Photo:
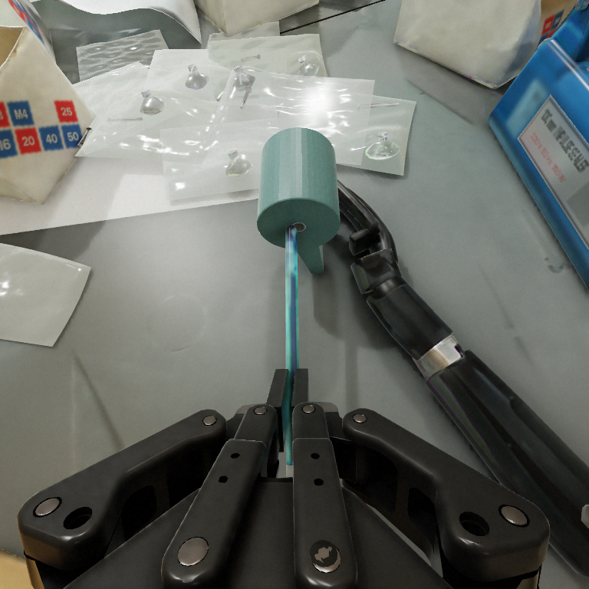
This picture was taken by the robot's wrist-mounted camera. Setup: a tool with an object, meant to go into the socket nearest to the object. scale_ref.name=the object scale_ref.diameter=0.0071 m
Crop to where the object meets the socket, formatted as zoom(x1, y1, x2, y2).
zoom(260, 190, 360, 290)
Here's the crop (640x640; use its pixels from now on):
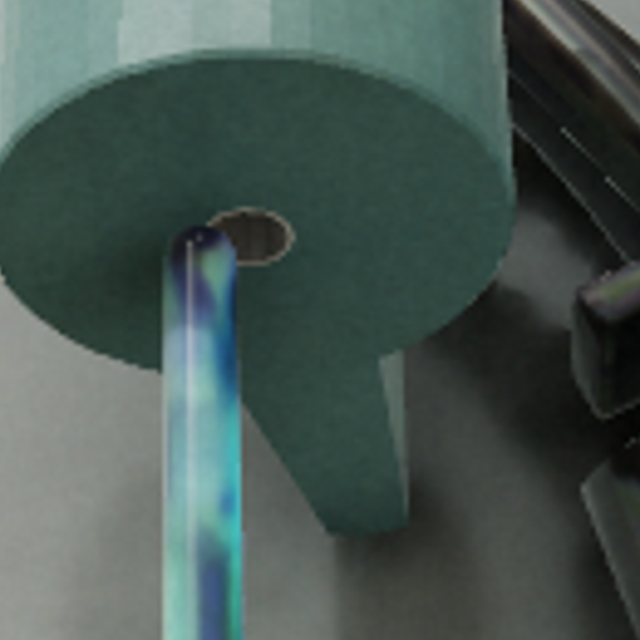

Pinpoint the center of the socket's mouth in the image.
(247, 238)

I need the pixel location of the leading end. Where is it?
(199, 240)

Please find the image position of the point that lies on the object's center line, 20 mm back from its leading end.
(201, 423)

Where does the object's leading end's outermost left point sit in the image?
(164, 240)

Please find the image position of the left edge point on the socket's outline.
(205, 238)

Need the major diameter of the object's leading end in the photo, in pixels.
70

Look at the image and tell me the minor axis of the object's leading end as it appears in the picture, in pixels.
38

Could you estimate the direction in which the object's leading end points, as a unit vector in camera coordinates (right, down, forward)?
[-0.01, -0.94, 0.34]

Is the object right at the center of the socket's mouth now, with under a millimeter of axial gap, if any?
yes

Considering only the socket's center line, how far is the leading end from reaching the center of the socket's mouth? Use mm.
0 mm

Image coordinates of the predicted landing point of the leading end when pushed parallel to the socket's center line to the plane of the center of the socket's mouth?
(199, 238)

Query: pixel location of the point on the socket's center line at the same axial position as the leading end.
(247, 240)

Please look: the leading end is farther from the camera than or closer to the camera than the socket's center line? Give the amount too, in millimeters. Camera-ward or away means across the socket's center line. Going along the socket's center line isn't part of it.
0 mm

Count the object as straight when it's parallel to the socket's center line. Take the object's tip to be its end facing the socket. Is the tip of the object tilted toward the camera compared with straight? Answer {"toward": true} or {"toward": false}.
{"toward": true}

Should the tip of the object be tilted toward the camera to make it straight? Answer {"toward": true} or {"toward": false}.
{"toward": false}

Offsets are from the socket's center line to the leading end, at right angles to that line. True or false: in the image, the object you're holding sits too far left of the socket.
True
